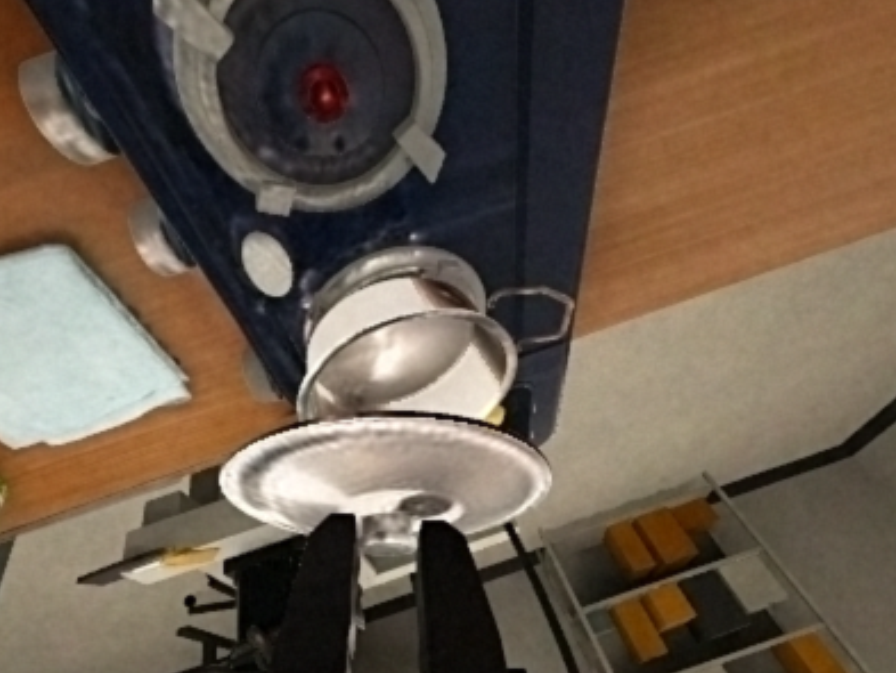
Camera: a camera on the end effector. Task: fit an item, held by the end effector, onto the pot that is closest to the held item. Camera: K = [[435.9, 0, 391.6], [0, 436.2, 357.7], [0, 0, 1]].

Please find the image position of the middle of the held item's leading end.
(388,491)
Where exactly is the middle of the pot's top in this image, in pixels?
(410,399)
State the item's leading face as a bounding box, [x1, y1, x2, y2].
[221, 409, 551, 537]
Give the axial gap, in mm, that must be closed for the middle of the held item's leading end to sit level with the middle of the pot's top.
45.7 mm
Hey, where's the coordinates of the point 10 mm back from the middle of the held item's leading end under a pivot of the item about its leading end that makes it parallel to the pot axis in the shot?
(396,523)
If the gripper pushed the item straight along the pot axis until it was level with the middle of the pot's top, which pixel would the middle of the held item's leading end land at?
(358,379)
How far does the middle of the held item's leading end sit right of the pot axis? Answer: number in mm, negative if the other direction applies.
-17.0
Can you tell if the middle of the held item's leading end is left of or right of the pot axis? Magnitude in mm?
17.0 mm left
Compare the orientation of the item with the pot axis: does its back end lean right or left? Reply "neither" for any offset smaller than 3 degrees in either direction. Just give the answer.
left
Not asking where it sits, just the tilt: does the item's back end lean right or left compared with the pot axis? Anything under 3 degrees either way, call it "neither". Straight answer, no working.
left
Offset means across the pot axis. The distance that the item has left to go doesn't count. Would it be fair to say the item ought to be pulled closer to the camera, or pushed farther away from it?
pushed
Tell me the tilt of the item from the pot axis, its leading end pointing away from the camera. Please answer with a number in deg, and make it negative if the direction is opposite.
-3
